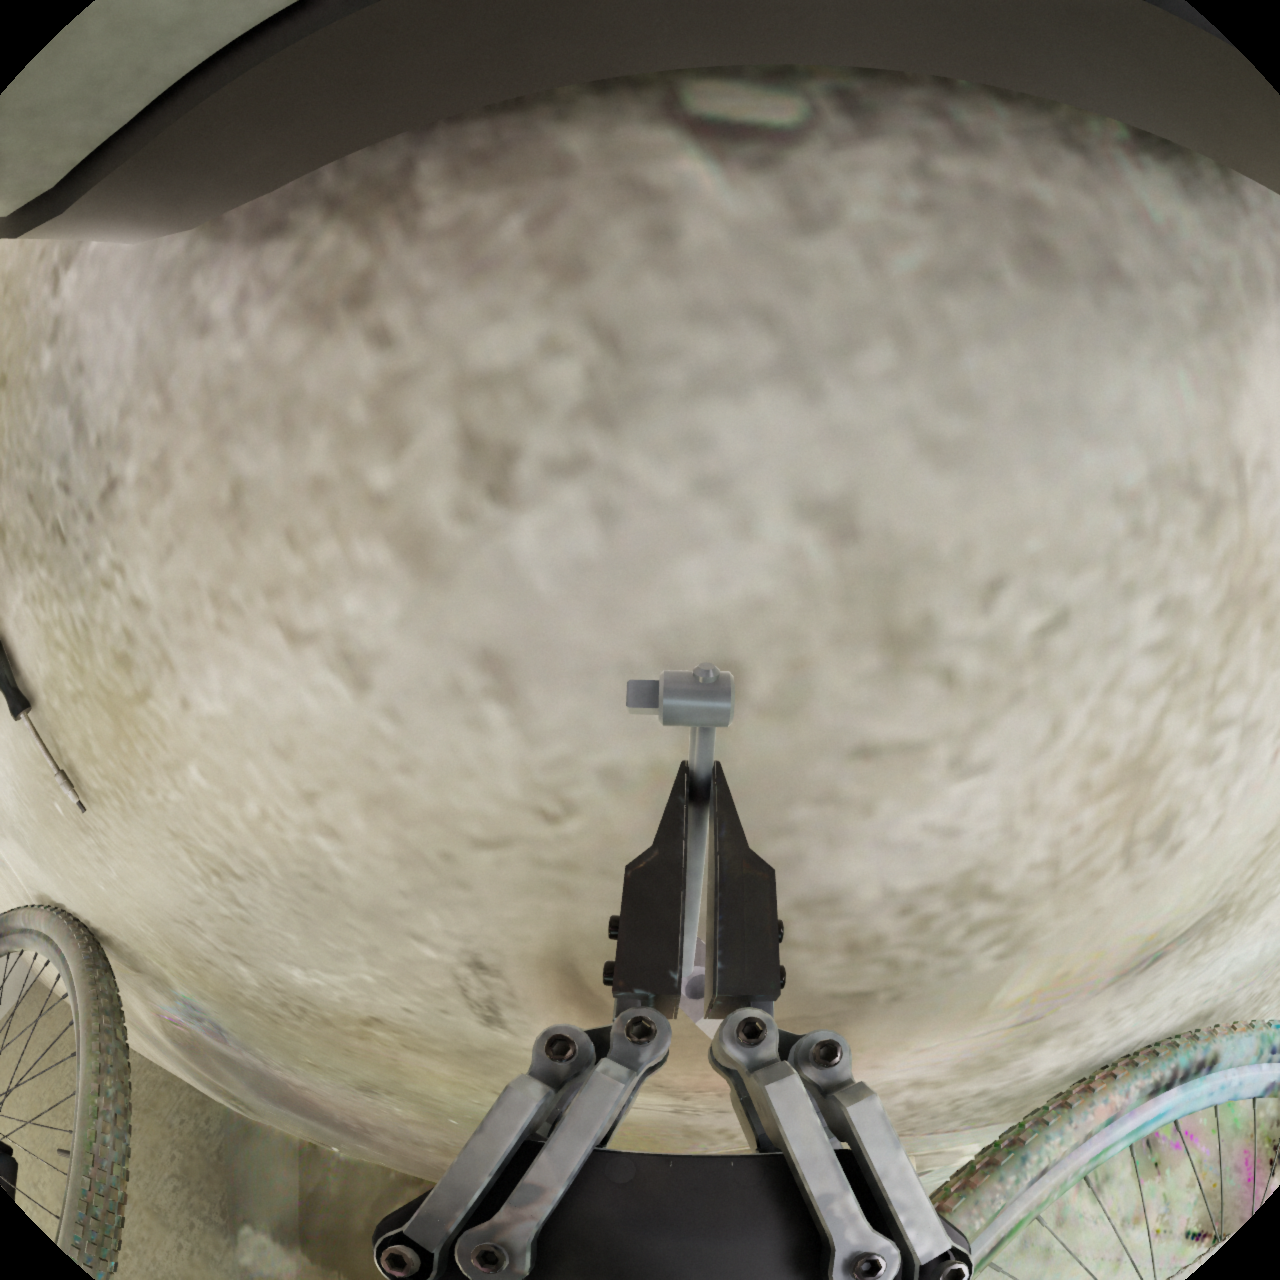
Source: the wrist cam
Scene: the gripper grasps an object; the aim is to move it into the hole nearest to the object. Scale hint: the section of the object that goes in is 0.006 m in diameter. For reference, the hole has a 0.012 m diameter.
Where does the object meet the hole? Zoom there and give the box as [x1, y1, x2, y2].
[630, 920, 730, 1020]
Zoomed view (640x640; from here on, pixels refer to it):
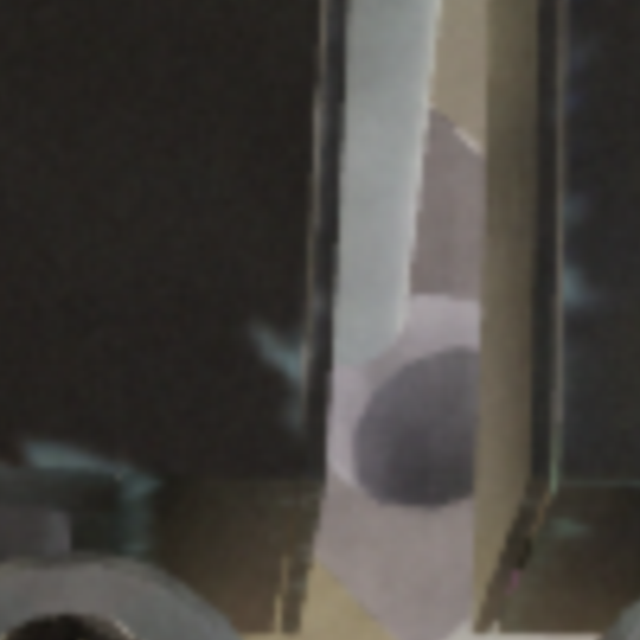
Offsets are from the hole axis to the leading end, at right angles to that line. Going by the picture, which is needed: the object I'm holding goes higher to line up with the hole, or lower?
lower
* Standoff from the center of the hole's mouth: 2.3 mm
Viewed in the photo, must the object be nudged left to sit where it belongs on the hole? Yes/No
No
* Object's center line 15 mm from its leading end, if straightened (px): [281, 249]
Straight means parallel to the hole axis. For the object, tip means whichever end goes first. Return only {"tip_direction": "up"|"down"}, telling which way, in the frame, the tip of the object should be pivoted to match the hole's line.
{"tip_direction": "up"}
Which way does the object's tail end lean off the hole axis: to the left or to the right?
Right
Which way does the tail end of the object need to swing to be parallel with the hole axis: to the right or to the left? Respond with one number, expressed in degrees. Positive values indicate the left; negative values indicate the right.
14
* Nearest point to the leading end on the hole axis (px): [417, 390]
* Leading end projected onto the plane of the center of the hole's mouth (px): [352, 342]
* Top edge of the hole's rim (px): [420, 294]
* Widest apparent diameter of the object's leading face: 117 px
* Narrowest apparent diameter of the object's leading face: 91 px
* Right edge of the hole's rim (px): [542, 388]
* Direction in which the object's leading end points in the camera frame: [0.00, 0.92, 0.40]
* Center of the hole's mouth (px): [425, 401]
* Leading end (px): [343, 331]
